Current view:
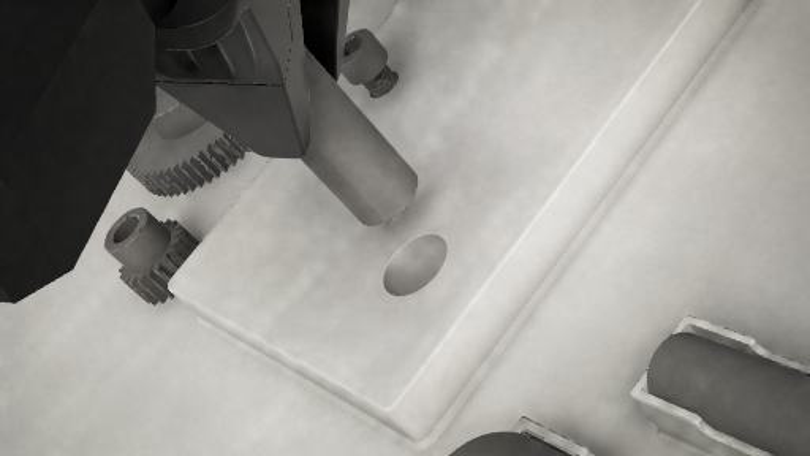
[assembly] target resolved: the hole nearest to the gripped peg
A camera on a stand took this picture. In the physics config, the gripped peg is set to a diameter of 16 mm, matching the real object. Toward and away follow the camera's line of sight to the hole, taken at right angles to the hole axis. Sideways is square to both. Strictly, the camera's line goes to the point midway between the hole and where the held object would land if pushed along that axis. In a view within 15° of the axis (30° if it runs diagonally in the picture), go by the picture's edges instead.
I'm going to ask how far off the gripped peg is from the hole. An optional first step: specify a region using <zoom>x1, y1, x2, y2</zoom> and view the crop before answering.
<zoom>240, 40, 570, 370</zoom>
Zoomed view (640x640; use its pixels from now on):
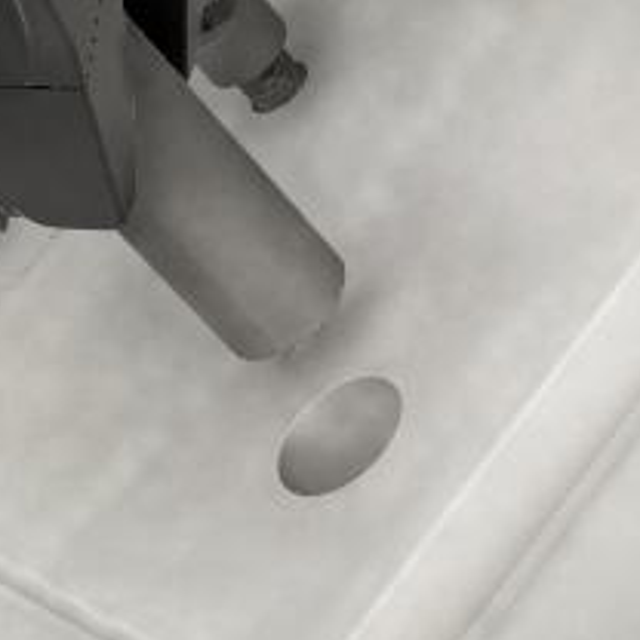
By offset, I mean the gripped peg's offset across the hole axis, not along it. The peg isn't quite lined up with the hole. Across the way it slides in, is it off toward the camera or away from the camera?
away
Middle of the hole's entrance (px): (338, 434)
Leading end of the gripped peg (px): (287, 305)
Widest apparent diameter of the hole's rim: 147 px
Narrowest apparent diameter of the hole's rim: 86 px
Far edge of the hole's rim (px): (309, 403)
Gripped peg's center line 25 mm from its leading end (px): (154, 161)
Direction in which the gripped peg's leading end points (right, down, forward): [0.55, 0.60, 0.59]
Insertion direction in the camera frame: [0.56, 0.61, 0.56]
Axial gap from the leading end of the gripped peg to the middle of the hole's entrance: 16.3 mm
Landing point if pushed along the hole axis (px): (368, 393)
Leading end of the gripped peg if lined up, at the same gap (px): (256, 347)
